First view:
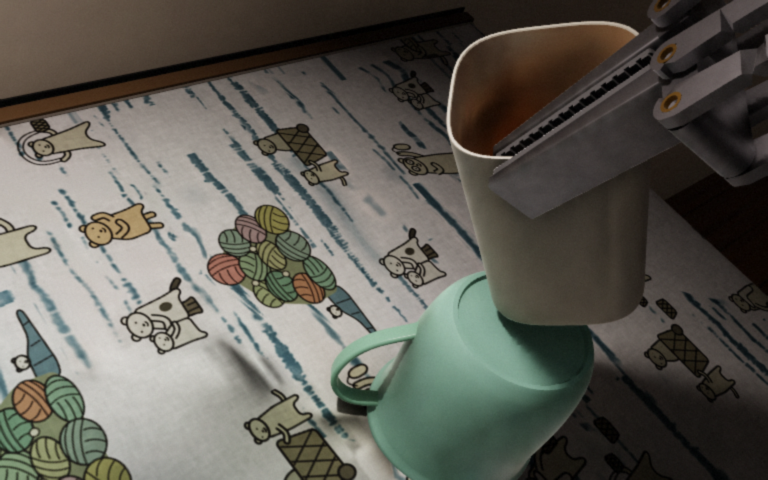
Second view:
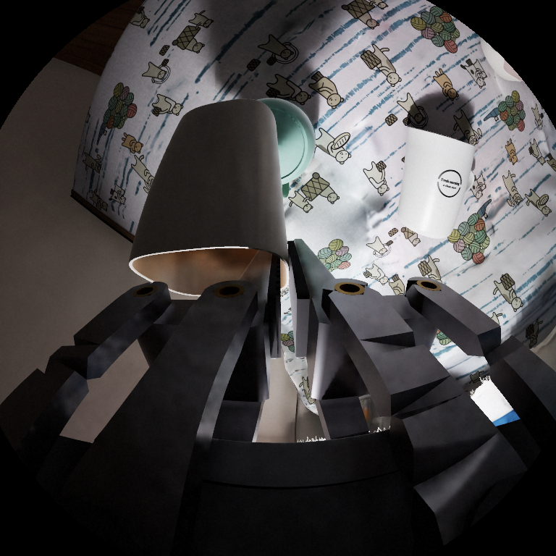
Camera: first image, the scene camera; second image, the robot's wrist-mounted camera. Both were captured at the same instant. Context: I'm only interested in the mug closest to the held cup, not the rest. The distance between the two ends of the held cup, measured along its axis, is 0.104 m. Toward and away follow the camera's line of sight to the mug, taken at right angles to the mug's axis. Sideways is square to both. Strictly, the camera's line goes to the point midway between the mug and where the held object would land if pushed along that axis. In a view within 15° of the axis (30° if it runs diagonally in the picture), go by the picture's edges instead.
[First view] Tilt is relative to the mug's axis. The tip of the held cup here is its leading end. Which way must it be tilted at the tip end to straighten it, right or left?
left
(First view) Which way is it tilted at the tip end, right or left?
right
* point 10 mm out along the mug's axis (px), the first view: (534, 313)
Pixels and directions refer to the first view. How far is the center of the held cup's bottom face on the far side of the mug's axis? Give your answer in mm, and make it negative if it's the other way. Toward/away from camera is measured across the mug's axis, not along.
24.4
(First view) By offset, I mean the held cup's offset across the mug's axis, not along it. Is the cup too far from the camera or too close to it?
Too far from the camera, by 24.4 mm.
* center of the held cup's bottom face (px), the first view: (565, 265)
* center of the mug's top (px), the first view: (524, 326)
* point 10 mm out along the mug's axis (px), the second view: (264, 146)
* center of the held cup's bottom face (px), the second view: (230, 138)
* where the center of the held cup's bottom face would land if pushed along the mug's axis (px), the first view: (543, 294)
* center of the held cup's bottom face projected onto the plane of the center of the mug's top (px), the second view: (238, 135)
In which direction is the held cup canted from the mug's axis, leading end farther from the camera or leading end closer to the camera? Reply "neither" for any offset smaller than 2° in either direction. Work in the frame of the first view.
farther
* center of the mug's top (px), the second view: (266, 144)
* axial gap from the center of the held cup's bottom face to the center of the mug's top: 22.1 mm
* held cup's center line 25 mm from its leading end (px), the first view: (562, 230)
